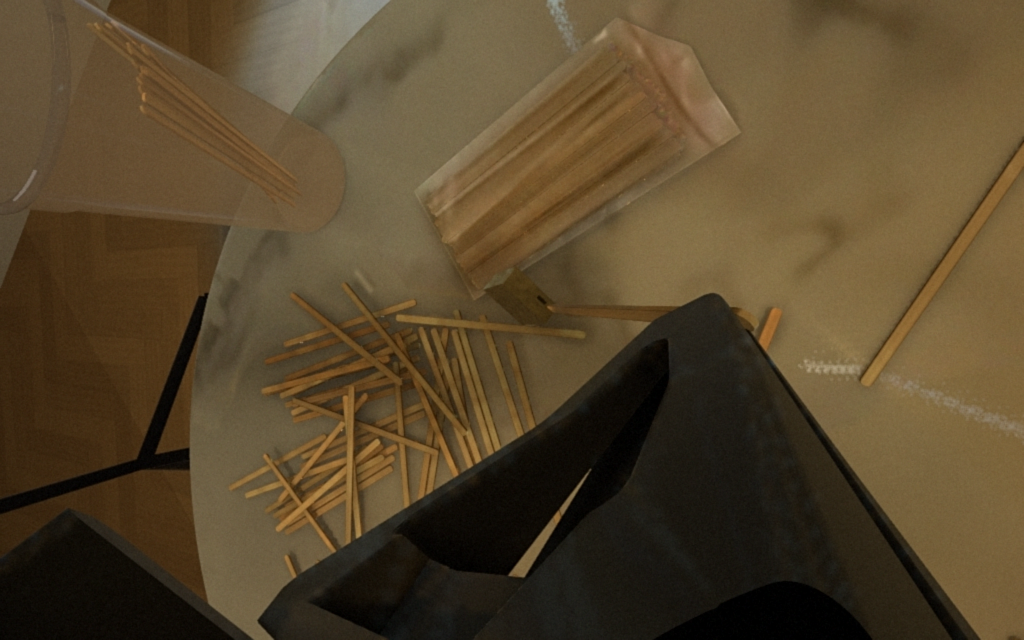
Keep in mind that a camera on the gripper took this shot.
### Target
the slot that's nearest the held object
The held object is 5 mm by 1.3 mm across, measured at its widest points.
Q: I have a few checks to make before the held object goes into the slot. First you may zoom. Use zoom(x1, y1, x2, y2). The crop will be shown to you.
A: zoom(510, 270, 610, 370)
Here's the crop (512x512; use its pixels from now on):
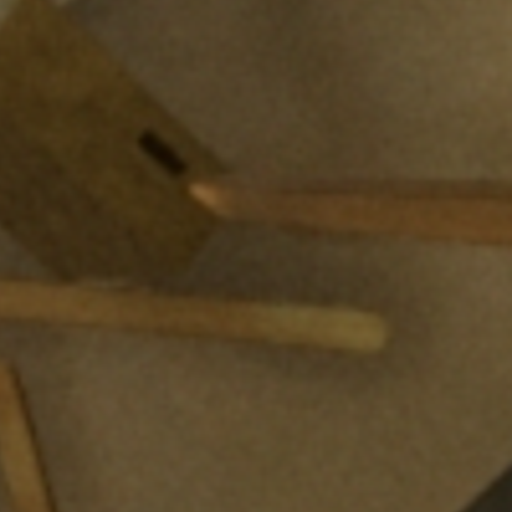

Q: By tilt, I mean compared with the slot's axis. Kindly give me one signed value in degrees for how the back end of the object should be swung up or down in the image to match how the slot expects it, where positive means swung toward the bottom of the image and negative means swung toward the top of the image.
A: -2°

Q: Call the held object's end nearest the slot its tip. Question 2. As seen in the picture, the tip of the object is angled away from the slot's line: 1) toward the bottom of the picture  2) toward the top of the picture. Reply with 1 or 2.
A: 2

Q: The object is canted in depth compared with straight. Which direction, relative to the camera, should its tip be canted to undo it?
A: Toward the camera

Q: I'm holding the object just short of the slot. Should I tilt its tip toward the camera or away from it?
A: Toward the camera.
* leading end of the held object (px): (208, 197)
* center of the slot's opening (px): (162, 154)
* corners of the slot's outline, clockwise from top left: (148, 126), (189, 165), (176, 181), (135, 142)
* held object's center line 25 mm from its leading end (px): (284, 201)
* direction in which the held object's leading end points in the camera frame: [-0.16, -0.04, 0.99]
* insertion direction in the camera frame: [-0.36, 0.02, 0.93]
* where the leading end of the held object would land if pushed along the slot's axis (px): (163, 202)
